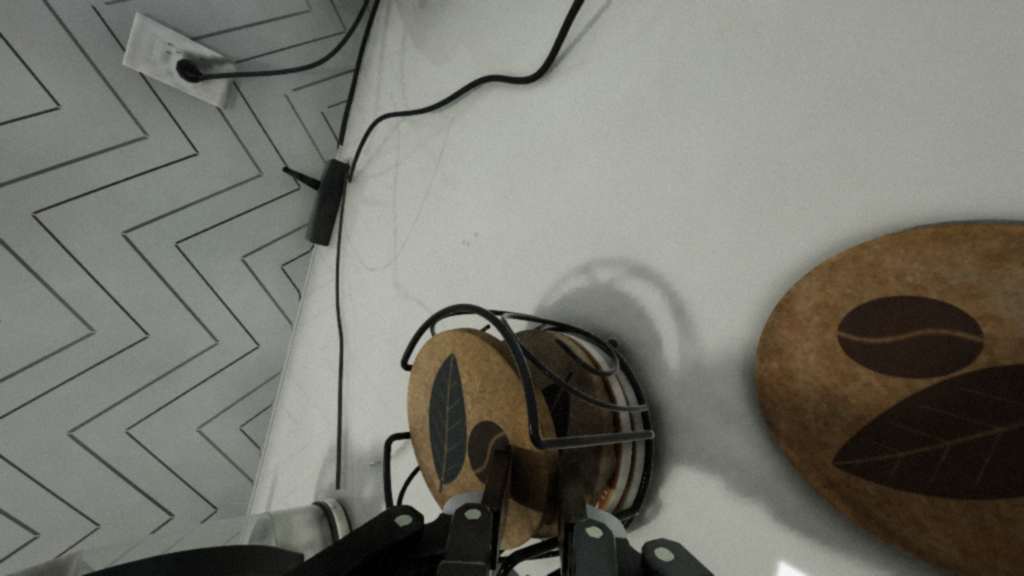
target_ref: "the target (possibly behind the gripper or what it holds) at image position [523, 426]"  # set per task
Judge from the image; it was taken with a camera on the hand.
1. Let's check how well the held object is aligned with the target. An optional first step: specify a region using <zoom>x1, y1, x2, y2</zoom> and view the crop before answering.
<zoom>280, 126, 730, 576</zoom>
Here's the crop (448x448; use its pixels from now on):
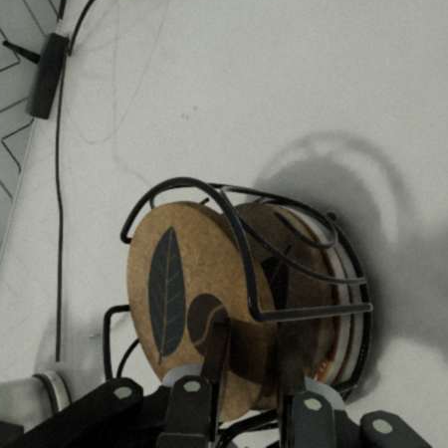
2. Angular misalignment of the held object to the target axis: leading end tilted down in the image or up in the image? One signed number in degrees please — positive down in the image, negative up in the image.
-16
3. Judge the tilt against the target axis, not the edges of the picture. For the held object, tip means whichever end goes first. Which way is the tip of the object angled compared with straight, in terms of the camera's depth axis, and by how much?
Away from the camera, 2°
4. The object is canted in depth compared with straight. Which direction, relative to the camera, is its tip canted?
Away from the camera
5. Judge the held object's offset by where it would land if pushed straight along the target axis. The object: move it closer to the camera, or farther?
Closer
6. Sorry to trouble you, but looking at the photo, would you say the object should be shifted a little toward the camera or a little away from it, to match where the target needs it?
toward
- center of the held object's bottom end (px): (196, 303)
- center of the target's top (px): (242, 298)
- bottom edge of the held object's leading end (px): (221, 411)
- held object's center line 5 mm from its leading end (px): (188, 306)
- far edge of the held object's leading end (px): (141, 306)
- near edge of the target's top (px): (322, 295)
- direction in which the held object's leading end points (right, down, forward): [0.69, -0.07, 0.72]
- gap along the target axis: 26.1 mm
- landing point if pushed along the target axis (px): (236, 301)
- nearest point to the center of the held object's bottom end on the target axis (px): (201, 300)
